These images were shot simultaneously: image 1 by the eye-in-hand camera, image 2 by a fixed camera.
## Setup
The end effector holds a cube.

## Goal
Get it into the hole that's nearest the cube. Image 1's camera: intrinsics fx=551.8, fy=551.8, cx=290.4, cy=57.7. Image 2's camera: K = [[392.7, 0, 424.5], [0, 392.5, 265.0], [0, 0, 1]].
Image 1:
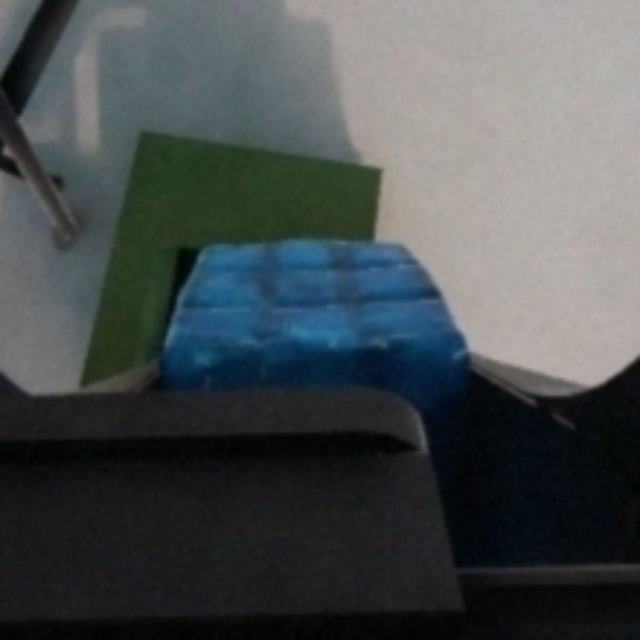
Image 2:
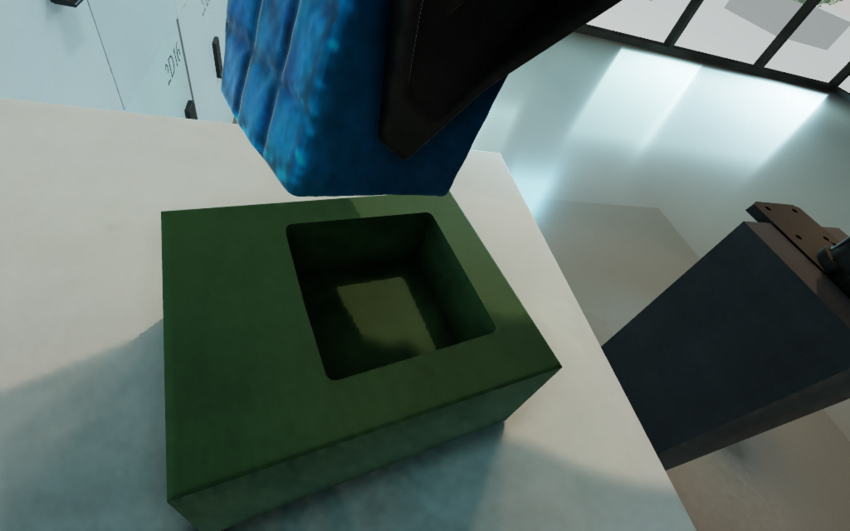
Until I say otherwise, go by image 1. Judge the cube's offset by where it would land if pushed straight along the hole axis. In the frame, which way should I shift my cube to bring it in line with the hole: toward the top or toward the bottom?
bottom

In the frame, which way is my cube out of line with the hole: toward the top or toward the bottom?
top

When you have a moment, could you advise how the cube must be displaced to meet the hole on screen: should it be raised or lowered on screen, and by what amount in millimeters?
Lowered, 10.2 mm

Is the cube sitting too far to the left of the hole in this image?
No

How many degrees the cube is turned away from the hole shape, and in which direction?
10.4° counterclockwise

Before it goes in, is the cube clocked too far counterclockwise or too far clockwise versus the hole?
counterclockwise

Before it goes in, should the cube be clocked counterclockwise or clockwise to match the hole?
clockwise

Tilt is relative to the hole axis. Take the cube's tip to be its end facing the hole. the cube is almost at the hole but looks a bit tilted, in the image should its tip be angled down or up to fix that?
its tip should be angled down.

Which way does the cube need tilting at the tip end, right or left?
Right

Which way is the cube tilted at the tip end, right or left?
Left

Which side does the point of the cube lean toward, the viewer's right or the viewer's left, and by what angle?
The viewer's left, 4.9°
